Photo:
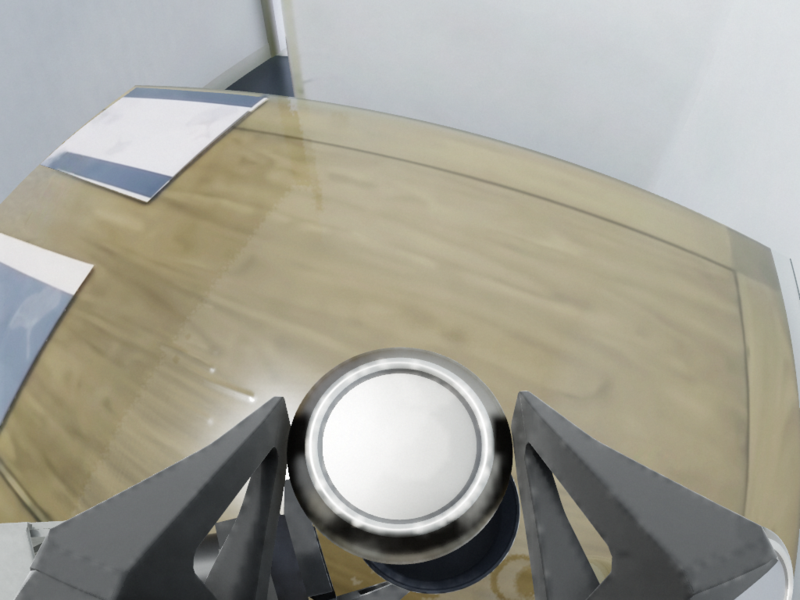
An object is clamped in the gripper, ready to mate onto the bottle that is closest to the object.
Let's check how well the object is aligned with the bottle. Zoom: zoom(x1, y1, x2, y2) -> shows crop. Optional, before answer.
zoom(130, 140, 590, 600)
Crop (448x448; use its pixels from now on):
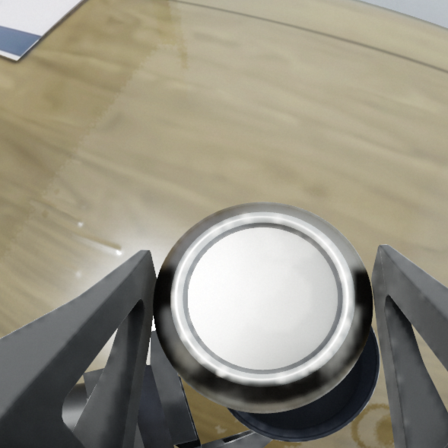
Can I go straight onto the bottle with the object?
Not yet. Move the object 12 mm right and 14 mm down in the image. Then push it straight on.
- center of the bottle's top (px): (297, 359)
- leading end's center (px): (263, 305)
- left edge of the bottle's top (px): (210, 359)
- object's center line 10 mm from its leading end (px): (262, 297)
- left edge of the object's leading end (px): (156, 302)
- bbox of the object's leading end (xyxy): [156, 210, 370, 412]
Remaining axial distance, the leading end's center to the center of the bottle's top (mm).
Unclear from nearly end-on: probably 21 to 37 mm. A side view would settle it.
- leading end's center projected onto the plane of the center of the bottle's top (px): (262, 322)
